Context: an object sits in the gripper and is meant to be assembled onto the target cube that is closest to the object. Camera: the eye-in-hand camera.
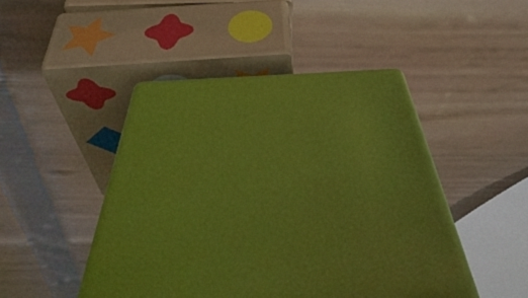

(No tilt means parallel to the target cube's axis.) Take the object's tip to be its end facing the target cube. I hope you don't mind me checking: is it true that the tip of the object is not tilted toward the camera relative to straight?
Yes
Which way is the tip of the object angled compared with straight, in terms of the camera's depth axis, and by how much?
Away from the camera, 11°
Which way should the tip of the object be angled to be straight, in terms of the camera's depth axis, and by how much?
Toward the camera, 11°
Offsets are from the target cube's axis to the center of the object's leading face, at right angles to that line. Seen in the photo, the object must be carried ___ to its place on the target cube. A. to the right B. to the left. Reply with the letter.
B
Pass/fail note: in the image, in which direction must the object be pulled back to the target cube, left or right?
Left
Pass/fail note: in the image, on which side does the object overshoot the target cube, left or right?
Right
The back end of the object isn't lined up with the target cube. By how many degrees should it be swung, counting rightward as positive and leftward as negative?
+2°
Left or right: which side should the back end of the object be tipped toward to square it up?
Right
